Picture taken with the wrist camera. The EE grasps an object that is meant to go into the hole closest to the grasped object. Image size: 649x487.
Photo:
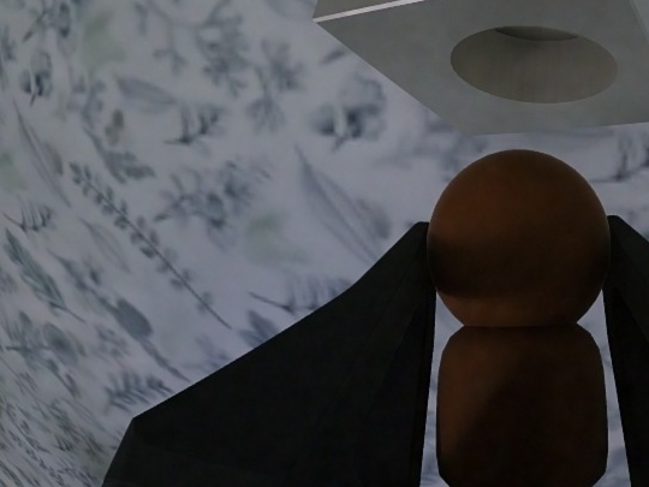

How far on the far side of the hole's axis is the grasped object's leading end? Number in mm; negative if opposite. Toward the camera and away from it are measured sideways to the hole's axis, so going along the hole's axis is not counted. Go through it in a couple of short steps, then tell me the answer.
Leading end at (516, 152), hole at (533, 69)
Gap along the axis ≈ 18.5 mm
Pushed straight in, it lands at (524, 72)
Its miss has a component of 3.3 px to the far side
Scale that way ≈ 2.04 px/mm
Offset = 3.3 / 2.04 = 1.6 mm
Answer: +1.6

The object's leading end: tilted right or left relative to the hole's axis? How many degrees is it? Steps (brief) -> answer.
Leading end at (516, 152)
50 mm back along its center line: (522, 399)
If it were straight, that would be at (489, 399)
The difference has a component of 32.8 px right
At about 5.4 px/mm, that's 32.8 / 5.4 = 6.1 mm
Its tail end leans asin(6.1 / 50) = 7° that way, so its leading end points left
Answer: left, 7°

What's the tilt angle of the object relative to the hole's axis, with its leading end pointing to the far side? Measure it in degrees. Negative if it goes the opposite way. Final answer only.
-2
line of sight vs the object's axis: 74°
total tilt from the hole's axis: 7°
